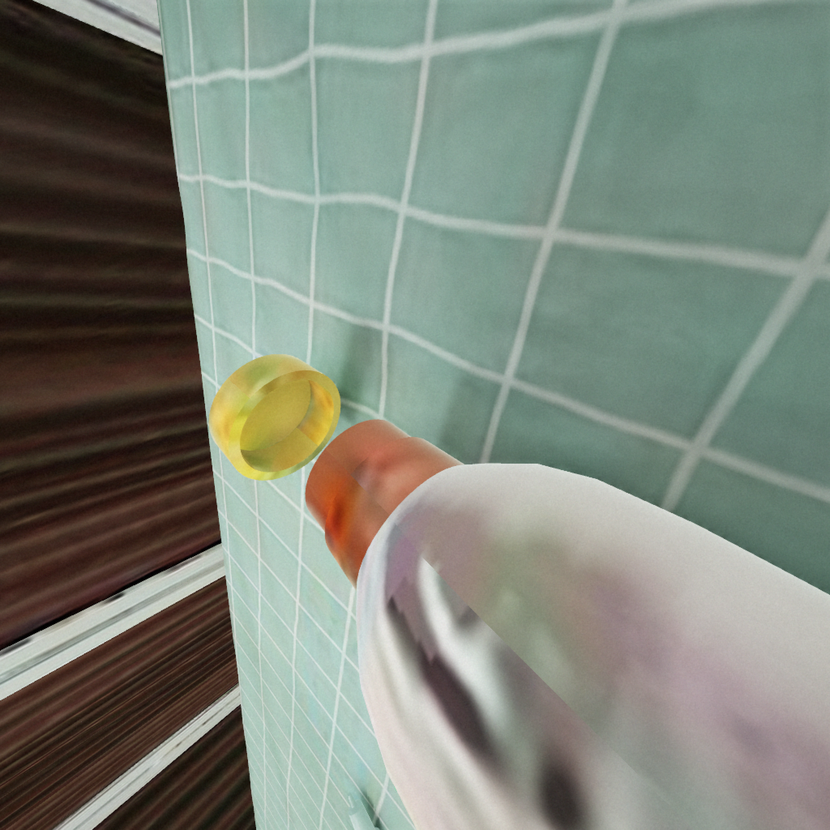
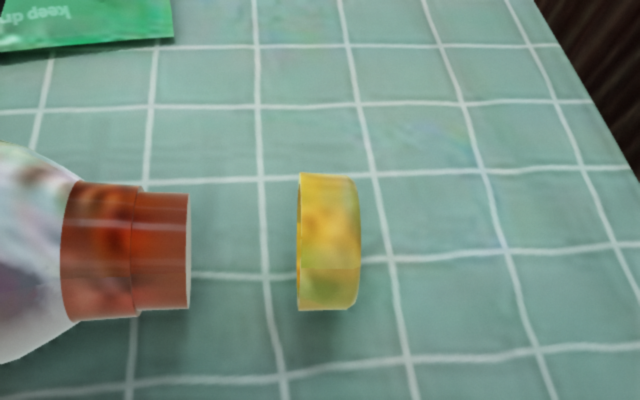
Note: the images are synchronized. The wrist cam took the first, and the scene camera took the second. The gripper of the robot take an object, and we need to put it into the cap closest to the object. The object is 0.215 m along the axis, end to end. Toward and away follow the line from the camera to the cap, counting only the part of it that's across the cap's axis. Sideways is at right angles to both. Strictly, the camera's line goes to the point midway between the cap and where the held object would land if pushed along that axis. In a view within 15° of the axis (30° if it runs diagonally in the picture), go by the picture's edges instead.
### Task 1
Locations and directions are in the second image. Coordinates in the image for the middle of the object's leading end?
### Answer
[190, 250]
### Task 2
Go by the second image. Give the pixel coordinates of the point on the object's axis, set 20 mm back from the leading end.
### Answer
[119, 251]
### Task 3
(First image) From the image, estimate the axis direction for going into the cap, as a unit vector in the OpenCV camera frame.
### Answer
[-0.74, -0.46, 0.48]
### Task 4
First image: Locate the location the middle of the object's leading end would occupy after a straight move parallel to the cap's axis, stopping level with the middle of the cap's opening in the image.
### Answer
[293, 419]
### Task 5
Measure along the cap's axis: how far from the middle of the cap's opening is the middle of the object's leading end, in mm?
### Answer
33.1 mm
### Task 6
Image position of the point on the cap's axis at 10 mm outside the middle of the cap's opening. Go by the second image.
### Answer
[266, 240]
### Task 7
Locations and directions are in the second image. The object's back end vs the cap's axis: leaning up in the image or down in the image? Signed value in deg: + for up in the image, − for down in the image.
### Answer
-1
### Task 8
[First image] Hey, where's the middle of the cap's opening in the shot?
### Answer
[291, 427]
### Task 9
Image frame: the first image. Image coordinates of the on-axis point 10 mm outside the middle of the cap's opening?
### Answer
[308, 441]
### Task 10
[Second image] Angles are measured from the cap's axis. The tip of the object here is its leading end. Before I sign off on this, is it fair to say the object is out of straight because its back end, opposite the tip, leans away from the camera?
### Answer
No
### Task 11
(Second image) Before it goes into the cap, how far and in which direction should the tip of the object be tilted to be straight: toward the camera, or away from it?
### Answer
9° toward the camera
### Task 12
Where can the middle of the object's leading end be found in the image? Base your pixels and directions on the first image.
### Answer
[358, 472]
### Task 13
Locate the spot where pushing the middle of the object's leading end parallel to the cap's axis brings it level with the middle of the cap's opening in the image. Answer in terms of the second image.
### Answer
[299, 250]
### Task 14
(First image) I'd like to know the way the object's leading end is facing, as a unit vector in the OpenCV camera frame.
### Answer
[-0.67, -0.42, 0.62]
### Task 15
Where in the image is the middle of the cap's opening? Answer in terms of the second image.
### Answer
[299, 240]
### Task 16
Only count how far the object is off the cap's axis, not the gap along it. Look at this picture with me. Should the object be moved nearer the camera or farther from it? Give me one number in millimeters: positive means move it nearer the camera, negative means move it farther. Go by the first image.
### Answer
-1.7 mm
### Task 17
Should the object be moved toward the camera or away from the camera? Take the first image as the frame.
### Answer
away from the camera
